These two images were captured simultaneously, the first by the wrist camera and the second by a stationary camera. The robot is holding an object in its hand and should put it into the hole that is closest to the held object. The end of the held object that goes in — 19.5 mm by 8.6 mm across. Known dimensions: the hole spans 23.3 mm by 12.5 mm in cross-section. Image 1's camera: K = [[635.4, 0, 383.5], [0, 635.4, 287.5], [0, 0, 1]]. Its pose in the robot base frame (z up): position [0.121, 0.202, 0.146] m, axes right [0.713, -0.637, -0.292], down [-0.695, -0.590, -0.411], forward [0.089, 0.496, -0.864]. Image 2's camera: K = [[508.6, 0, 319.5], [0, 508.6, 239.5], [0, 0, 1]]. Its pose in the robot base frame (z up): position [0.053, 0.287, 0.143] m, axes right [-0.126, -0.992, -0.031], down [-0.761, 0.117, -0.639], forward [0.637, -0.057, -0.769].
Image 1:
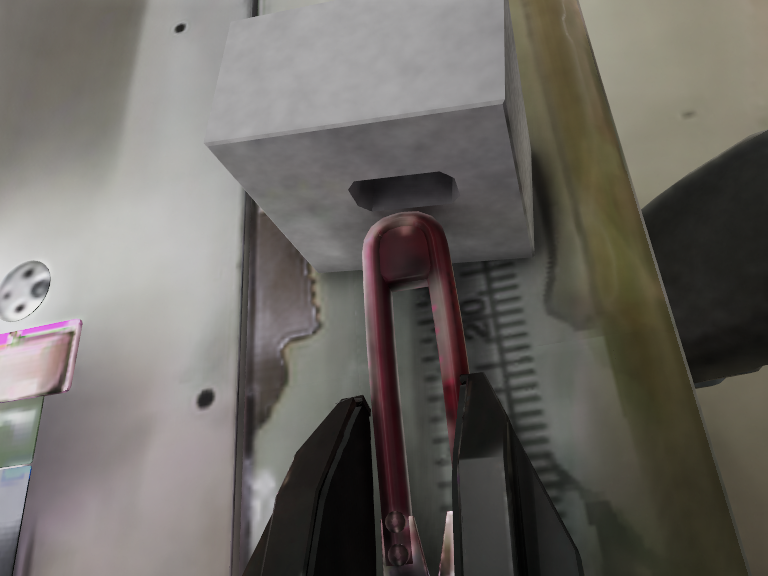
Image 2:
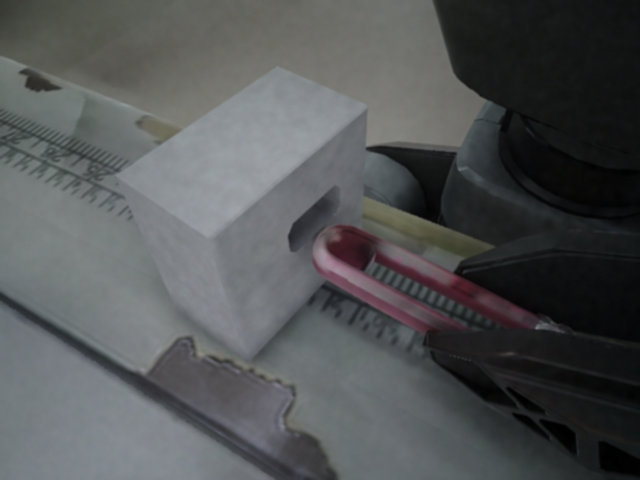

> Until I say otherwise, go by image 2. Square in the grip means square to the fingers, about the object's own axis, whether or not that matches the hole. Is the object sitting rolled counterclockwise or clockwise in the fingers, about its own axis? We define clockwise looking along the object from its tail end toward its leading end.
Clockwise
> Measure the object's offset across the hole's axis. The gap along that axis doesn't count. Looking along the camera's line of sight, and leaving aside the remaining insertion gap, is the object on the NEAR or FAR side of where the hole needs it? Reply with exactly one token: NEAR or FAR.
FAR
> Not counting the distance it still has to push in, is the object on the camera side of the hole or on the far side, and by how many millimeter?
On the far side, 4.1 mm.
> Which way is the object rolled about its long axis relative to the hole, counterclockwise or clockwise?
Clockwise
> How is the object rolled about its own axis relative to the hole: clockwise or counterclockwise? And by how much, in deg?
Clockwise, 5°
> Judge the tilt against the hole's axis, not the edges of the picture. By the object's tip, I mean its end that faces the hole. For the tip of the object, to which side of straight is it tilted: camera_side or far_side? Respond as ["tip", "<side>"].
["tip", "camera_side"]
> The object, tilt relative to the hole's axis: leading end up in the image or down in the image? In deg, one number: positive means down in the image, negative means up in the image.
3
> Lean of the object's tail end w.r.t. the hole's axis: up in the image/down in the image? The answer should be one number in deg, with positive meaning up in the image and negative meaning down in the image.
3
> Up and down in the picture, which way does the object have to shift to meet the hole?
Up
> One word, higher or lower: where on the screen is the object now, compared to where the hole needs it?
lower
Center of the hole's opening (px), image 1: (403, 192)
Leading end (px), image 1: (402, 216)
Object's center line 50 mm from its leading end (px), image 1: (426, 445)
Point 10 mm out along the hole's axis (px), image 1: (401, 233)
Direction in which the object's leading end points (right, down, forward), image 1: [-0.08, -0.93, 0.36]
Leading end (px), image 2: (318, 239)
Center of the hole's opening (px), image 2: (315, 218)
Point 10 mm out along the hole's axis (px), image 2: (343, 234)
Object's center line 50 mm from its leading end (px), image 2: (479, 324)
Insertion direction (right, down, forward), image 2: [-0.78, -0.46, 0.42]
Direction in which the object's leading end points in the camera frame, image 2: [-0.85, -0.44, 0.28]
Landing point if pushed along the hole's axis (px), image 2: (312, 236)
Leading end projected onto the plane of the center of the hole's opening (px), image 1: (403, 208)
